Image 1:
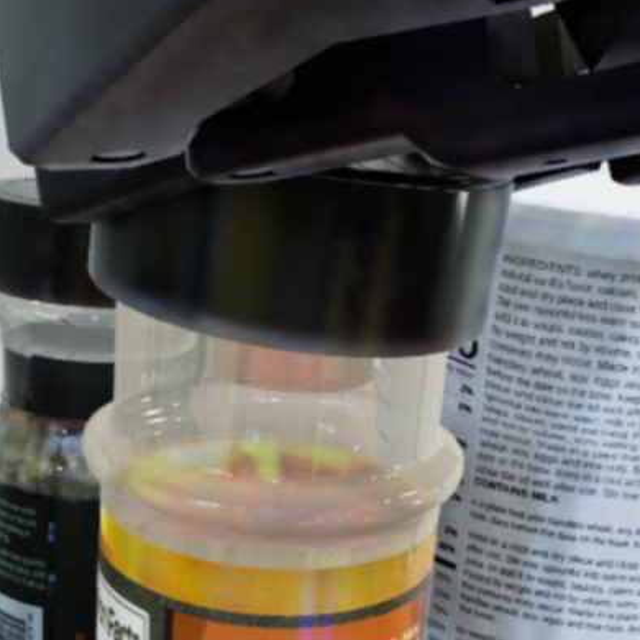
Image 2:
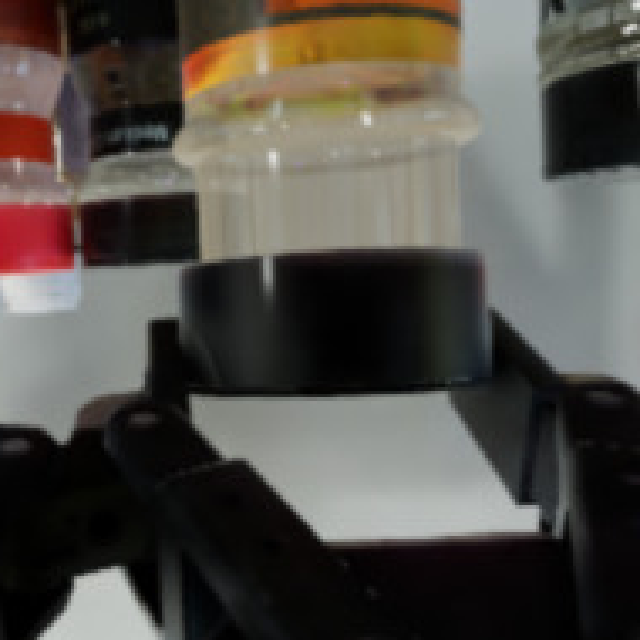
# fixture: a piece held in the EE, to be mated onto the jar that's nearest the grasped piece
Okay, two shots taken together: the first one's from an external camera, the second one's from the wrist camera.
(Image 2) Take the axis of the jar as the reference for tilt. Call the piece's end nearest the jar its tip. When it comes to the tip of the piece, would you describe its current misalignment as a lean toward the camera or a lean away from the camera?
Away

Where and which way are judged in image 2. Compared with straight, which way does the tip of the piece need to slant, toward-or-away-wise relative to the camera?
Toward the camera
